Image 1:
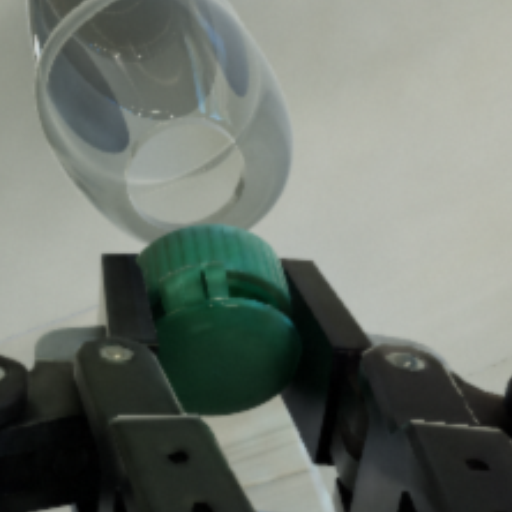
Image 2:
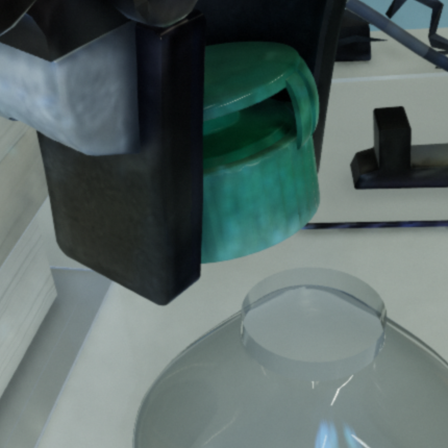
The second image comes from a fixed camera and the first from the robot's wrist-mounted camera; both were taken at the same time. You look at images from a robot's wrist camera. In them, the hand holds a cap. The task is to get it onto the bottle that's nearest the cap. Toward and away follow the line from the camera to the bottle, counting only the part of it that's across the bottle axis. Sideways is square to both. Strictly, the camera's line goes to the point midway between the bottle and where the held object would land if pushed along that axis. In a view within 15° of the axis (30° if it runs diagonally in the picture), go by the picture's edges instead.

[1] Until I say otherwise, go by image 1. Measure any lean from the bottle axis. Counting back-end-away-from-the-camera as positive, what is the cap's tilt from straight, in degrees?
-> 9.8 degrees

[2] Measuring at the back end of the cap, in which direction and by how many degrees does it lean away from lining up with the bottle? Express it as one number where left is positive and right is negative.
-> +4.6°

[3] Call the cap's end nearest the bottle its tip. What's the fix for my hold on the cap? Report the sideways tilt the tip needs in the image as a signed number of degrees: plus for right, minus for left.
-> -4.6°

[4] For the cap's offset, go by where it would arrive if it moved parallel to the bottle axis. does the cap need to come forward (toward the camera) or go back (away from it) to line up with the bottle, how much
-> forward, 15.1 mm
